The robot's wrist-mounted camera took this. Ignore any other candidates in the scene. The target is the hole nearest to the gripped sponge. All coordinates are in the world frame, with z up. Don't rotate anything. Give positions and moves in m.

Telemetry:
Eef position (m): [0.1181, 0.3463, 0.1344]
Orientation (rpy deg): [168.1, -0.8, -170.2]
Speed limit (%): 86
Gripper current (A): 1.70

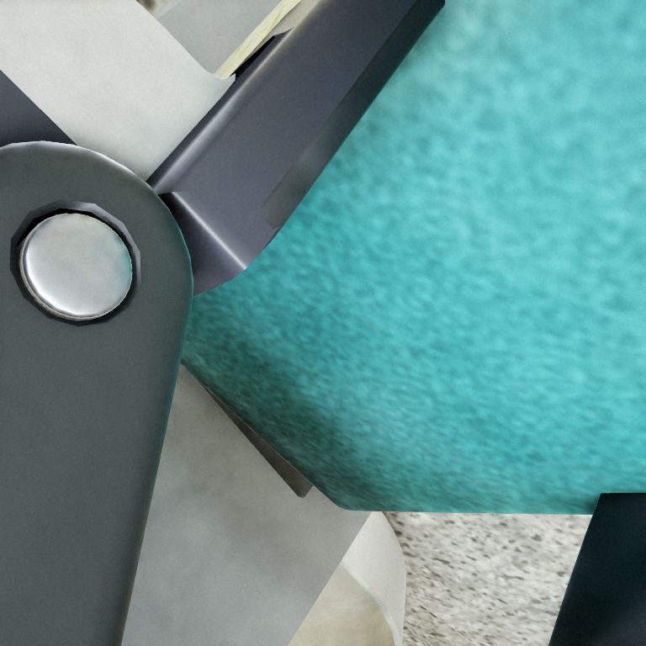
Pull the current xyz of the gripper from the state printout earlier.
[0.1181, 0.3463, 0.1344]
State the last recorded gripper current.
1.70 A
